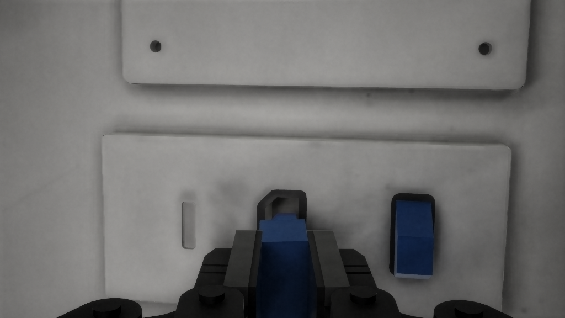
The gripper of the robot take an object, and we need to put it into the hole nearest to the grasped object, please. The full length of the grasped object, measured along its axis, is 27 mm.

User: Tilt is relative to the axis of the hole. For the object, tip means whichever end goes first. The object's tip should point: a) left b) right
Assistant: b
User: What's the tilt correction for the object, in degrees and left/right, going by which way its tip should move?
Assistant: 10° right
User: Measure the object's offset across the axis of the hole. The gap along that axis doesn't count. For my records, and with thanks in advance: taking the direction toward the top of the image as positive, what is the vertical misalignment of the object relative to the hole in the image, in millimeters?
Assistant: -3.6 mm
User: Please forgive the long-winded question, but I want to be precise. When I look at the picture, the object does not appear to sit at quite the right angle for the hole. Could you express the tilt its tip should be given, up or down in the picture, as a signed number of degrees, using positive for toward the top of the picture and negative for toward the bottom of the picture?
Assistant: -5°
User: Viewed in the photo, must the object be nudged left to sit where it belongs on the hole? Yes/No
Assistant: Yes
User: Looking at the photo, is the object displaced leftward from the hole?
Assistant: No
